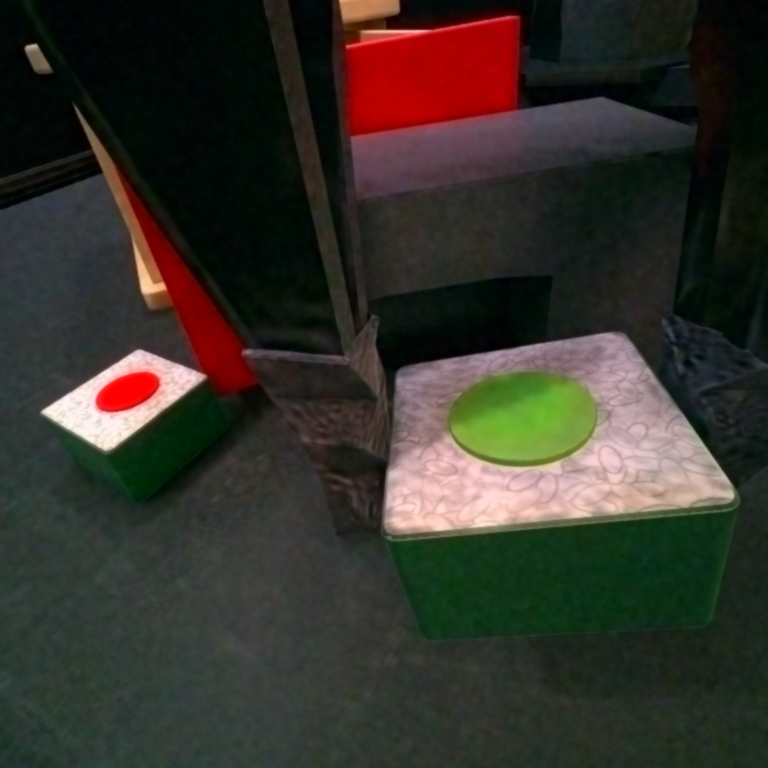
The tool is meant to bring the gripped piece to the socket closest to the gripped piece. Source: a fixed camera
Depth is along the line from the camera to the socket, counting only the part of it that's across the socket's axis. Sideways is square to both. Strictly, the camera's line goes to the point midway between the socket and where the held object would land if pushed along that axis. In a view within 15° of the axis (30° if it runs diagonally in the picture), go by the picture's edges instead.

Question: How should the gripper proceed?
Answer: Swing the gripped piece's tail end 8 degrees to the right and 8 degrees away from the viewer, pivoting on its leading end. Twist it 6 degrees clockwise, as seen from its tail end. Move the gripped piece 0.69 cm to the left and 0.61 cm toward the viewer. Then guide it straight in.
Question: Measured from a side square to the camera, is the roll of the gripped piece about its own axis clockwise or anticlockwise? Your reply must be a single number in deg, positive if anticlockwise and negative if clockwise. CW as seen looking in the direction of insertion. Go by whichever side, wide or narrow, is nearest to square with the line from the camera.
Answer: -6
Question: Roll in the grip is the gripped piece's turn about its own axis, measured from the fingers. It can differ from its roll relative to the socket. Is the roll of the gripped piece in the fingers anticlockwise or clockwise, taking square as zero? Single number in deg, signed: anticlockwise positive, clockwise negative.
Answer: 10
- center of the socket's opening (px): (446, 346)
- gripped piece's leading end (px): (511, 399)
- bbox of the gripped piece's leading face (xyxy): [396, 328, 624, 457]
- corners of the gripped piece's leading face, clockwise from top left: (396, 365), (624, 328), (621, 431), (419, 457)
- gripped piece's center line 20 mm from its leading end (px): (531, 480)
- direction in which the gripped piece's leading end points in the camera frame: [0.07, -0.56, 0.83]
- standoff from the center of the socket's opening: 1.45 cm
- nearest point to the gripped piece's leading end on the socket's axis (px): (464, 392)
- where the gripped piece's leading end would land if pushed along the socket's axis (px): (488, 354)
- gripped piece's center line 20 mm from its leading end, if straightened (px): (555, 485)
